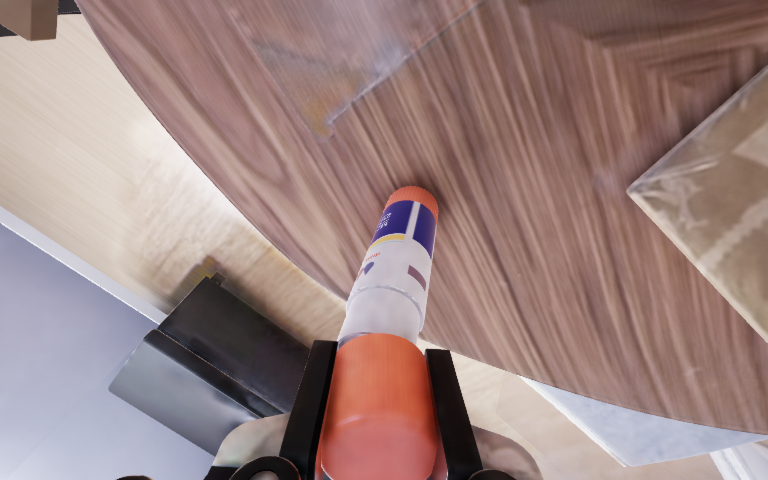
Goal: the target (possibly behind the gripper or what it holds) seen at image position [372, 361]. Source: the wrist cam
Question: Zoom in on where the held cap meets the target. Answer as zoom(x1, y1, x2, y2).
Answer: zoom(240, 240, 480, 480)
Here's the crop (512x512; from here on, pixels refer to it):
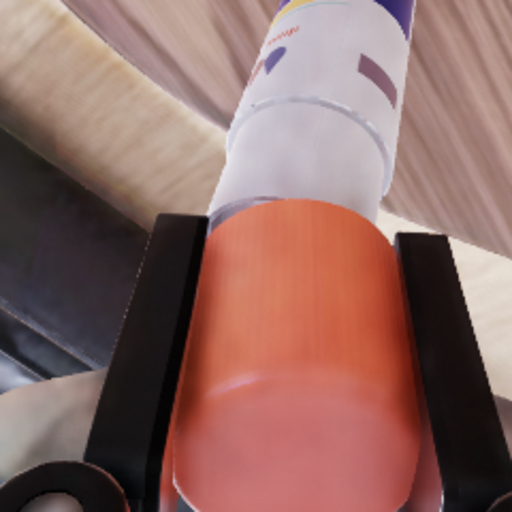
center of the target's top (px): [282, 259]
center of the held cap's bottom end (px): [296, 279]
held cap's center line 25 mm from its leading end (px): [297, 464]
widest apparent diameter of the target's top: 174 px
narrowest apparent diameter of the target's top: 114 px
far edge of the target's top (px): [269, 312]
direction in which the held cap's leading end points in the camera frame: [-0.01, -0.42, 0.91]
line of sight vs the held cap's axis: 45°
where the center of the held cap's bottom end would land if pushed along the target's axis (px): [303, 251]

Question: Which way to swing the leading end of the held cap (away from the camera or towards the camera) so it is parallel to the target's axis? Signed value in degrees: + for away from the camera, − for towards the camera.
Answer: -9

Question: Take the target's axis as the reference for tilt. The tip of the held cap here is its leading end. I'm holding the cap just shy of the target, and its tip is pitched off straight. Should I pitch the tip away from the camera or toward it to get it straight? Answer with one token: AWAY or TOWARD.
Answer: TOWARD

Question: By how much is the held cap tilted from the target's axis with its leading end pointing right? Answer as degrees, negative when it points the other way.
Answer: -10

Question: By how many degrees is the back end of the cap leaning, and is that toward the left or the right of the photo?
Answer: 10°, toward the right.

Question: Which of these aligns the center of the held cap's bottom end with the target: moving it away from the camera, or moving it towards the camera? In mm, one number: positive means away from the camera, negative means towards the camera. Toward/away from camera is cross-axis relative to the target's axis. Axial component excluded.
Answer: +2.8

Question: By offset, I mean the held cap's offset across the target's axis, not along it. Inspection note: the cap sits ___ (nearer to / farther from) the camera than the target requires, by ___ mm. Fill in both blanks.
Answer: Nearer to, 2.8 mm
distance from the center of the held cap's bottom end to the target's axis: 3.7 mm
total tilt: 13°
